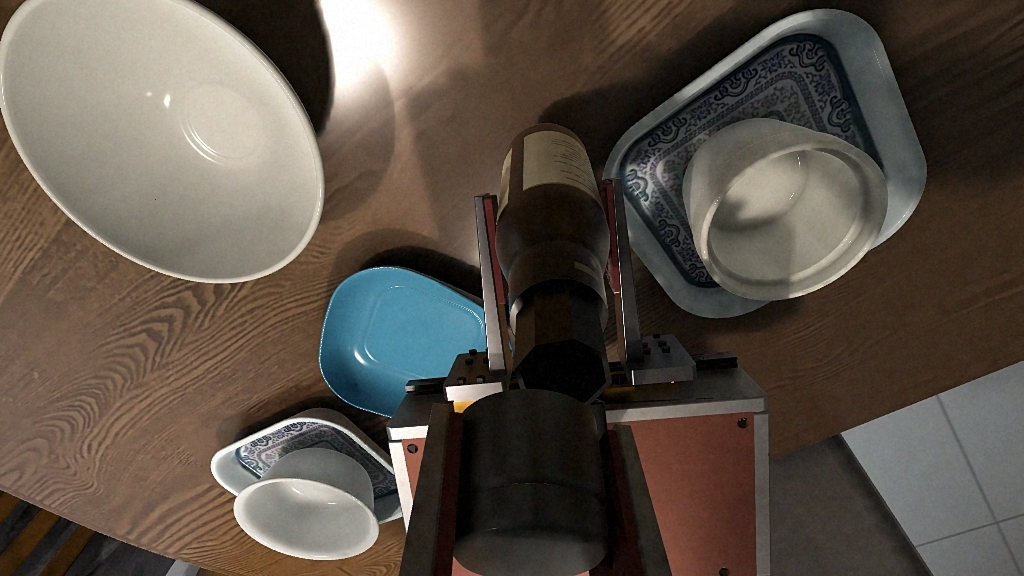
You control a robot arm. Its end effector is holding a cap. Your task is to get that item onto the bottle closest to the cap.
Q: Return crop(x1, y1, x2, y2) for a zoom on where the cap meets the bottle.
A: crop(370, 226, 720, 576)
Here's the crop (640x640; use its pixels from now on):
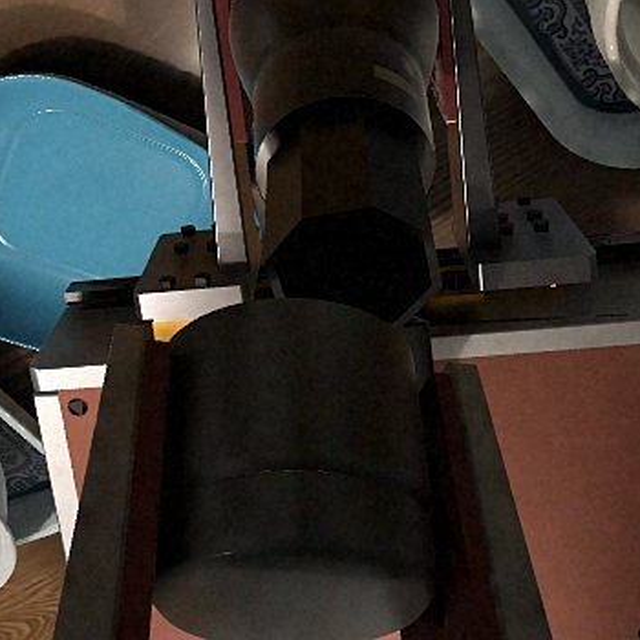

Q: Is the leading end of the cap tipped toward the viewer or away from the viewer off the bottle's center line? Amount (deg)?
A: 10° toward

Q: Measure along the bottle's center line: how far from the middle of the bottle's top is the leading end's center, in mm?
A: 19 mm

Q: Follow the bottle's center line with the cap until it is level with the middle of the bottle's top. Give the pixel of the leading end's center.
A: [286, 261]

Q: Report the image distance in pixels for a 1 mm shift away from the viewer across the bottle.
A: 5.1

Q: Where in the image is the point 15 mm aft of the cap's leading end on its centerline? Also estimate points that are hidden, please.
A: [289, 491]

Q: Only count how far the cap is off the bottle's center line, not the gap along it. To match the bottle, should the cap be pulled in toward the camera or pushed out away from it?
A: Pushed out

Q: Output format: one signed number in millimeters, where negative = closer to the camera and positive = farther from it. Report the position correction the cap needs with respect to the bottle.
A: 3

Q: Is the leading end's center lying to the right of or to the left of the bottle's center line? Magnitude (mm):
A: 9 mm left

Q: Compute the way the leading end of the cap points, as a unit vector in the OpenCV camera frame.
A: [0.00, -0.70, 0.72]

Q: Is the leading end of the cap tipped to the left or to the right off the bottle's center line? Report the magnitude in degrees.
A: 1° left

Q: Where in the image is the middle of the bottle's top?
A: [353, 275]

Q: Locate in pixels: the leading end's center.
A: [286, 370]

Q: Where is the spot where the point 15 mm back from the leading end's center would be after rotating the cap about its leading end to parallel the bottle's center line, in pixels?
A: [286, 478]
